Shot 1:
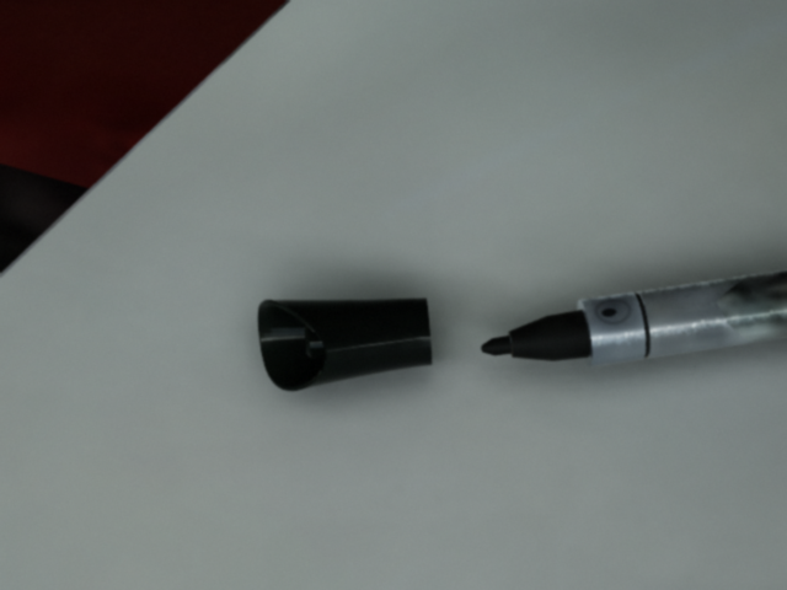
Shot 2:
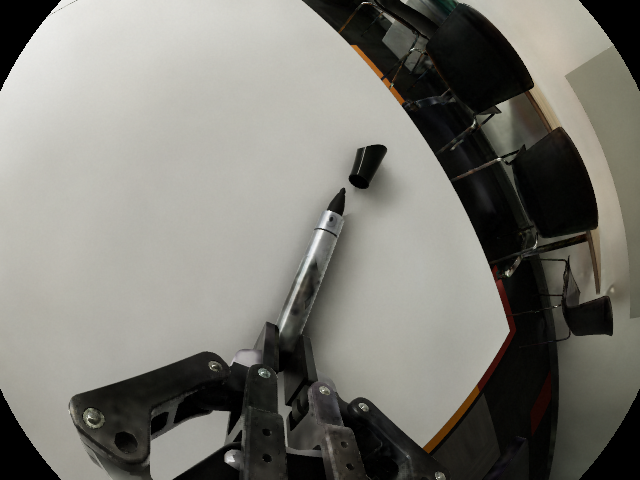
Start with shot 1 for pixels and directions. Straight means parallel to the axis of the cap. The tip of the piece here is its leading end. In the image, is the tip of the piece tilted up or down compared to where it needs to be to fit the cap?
down
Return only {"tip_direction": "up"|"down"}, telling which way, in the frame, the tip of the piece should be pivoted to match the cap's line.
{"tip_direction": "up"}
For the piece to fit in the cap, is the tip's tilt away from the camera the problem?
No
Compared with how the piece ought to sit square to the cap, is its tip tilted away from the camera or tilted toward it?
Toward it
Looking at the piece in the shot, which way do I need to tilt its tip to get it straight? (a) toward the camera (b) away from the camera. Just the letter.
b
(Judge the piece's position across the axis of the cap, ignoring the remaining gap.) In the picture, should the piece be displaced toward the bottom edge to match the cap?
No
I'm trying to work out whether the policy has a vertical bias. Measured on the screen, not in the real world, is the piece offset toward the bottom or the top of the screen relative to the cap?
Bottom
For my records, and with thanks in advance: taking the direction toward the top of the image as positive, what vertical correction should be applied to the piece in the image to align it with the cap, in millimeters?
+4.8 mm
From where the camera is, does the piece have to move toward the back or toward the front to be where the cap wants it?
back
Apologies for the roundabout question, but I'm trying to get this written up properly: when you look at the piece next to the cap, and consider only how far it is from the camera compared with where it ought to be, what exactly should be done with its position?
Move it farther from the camera
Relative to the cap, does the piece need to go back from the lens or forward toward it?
Back from the lens, 5.4 mm.
